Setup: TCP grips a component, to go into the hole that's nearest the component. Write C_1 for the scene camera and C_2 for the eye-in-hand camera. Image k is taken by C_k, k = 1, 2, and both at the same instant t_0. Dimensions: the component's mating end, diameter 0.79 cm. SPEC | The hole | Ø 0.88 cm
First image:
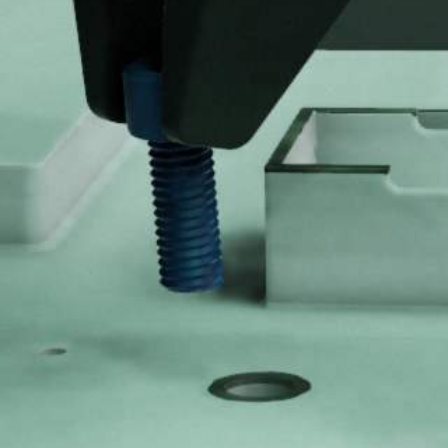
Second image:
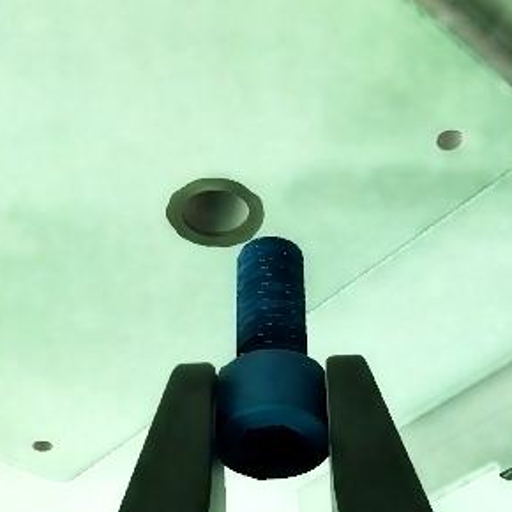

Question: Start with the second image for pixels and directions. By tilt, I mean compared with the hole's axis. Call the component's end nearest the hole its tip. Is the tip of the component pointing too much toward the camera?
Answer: No

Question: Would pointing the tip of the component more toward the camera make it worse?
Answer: No

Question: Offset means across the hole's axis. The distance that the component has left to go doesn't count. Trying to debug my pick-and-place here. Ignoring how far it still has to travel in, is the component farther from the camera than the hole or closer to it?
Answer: Closer

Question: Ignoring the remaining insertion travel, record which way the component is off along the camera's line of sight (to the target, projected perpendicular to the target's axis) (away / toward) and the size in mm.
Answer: Toward, 5.4 mm
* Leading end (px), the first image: (191, 283)
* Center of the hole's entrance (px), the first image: (259, 386)
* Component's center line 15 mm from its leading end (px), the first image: (182, 166)
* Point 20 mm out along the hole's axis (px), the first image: (257, 229)
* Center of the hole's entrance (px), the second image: (215, 214)
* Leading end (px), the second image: (270, 257)
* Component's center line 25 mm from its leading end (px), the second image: (273, 423)
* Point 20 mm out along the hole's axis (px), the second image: (215, 334)
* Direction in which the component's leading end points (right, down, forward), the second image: [-0.07, -0.70, 0.71]
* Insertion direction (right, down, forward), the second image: [-0.09, -0.76, 0.65]
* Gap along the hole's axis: 12.7 mm
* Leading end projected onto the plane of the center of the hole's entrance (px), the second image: (267, 183)
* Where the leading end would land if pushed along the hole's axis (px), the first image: (194, 381)

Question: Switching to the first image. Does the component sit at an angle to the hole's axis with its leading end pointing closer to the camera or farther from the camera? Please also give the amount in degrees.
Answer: Farther, 4°

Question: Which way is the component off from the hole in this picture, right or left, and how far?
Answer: Left, 8.1 mm

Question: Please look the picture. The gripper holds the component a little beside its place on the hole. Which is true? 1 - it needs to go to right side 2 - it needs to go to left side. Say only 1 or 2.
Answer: 1
